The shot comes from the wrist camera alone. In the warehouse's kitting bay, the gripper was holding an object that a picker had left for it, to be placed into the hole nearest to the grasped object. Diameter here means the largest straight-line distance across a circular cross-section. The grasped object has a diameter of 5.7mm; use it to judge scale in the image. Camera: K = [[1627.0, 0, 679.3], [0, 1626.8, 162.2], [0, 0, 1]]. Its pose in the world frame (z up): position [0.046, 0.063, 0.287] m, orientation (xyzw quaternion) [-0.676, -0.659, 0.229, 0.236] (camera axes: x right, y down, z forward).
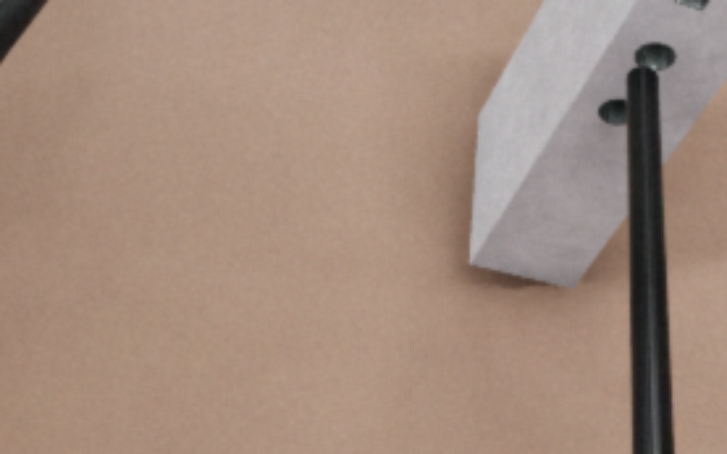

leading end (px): (642, 79)
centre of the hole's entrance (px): (655, 56)
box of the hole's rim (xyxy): [635, 43, 674, 69]
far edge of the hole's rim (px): (655, 69)
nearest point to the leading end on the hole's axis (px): (655, 71)
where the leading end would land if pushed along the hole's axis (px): (642, 64)
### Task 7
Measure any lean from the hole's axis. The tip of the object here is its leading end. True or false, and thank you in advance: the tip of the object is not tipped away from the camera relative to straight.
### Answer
False
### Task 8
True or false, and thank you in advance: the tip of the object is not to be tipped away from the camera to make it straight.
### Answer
True
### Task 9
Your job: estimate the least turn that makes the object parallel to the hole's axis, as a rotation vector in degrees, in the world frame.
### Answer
[0, 13, -1]
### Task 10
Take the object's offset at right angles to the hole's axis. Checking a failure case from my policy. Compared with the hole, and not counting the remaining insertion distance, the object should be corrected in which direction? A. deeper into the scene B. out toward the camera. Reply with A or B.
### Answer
B
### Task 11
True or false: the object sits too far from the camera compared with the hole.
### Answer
True
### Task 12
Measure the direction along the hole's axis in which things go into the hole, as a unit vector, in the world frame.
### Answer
[-1.00, 0.00, 0.00]
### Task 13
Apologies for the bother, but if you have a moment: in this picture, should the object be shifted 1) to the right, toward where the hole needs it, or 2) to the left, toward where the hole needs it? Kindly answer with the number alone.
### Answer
1
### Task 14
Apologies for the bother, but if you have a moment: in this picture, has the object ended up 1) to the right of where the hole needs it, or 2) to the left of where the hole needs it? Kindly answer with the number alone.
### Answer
2
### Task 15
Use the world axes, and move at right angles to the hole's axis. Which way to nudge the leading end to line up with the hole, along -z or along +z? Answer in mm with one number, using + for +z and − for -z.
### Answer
2
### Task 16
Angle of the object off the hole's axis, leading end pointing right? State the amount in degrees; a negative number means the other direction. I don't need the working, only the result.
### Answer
-1
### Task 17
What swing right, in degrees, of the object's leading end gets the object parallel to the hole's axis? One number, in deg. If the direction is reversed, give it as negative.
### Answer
1
